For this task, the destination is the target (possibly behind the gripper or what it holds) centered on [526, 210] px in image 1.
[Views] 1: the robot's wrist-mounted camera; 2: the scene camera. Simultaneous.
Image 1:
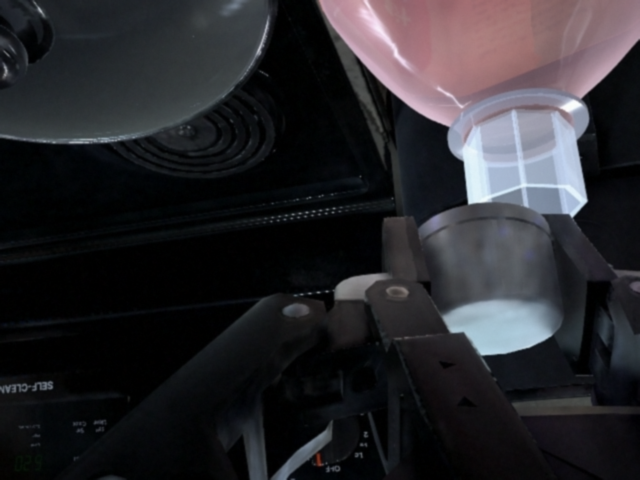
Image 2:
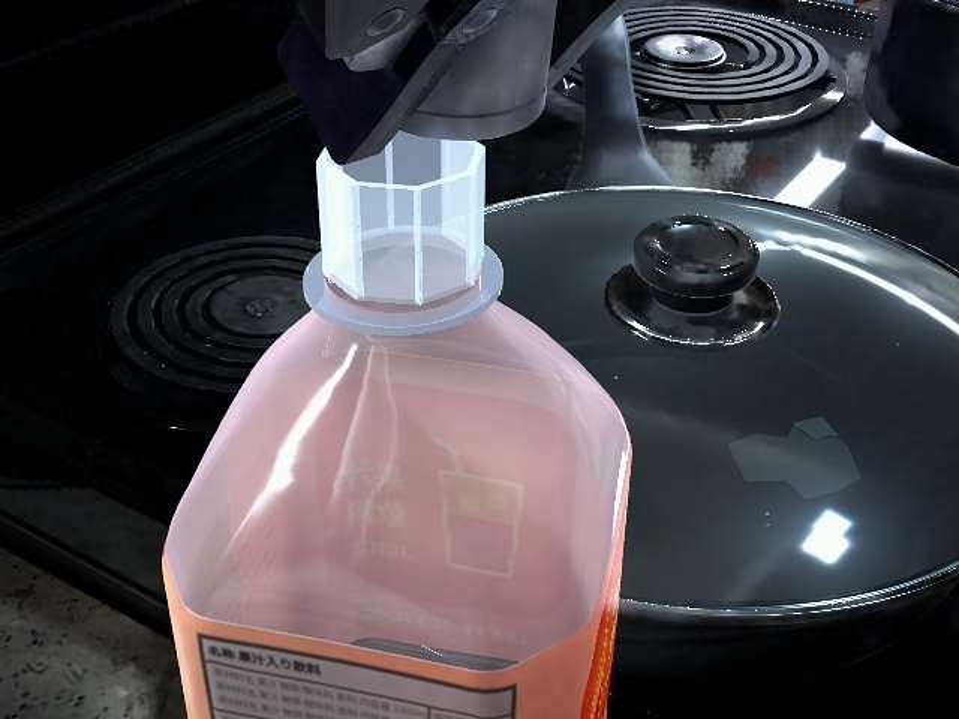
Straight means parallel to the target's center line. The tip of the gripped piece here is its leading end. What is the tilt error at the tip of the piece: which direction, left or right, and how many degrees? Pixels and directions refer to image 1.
Left, 2°

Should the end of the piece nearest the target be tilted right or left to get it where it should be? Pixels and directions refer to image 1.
right

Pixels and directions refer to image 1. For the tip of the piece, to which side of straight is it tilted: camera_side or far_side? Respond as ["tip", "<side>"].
["tip", "far_side"]

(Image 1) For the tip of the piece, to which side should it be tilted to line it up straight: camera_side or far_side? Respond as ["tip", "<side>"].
["tip", "camera_side"]

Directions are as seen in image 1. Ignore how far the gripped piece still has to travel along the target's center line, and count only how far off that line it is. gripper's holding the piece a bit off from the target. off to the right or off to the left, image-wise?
to the left

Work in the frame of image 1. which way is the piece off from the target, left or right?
left
